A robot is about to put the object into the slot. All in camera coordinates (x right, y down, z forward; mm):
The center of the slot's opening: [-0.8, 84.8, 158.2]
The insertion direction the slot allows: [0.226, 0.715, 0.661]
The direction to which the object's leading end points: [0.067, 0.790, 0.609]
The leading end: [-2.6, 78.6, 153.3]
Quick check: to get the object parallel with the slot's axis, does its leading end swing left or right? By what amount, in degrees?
right, 9.2°
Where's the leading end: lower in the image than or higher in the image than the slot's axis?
higher
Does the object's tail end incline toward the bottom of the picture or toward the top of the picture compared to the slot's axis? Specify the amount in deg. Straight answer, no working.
up, 5.1°
